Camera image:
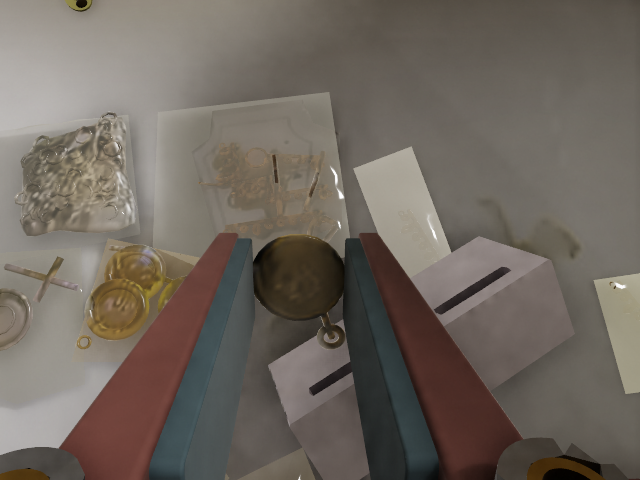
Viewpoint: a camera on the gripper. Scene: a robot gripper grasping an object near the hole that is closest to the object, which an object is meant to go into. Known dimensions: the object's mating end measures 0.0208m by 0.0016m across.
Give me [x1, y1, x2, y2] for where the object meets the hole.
[200, 210, 470, 480]
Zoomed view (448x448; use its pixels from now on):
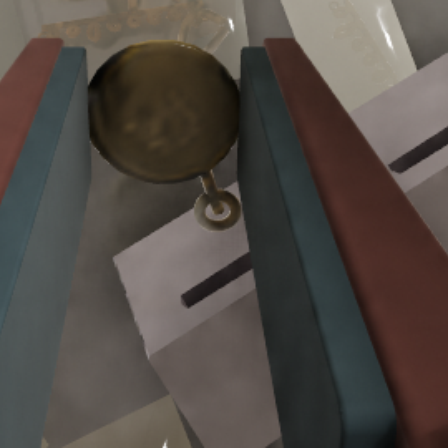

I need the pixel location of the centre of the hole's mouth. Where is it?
[247, 261]

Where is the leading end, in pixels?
[227, 228]

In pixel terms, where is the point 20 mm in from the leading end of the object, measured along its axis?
[166, 119]

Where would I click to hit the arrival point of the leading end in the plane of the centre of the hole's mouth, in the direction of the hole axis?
[251, 272]

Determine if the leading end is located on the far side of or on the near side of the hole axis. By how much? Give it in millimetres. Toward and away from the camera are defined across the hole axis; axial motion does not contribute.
Near side, 2.9 mm

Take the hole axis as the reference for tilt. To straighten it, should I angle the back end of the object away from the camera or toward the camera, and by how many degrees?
Away from the camera, 4.1 degrees

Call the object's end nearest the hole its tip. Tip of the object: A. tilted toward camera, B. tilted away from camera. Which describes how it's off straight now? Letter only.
B

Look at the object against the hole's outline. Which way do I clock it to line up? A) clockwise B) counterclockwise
B

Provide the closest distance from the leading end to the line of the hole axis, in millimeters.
2.9 mm
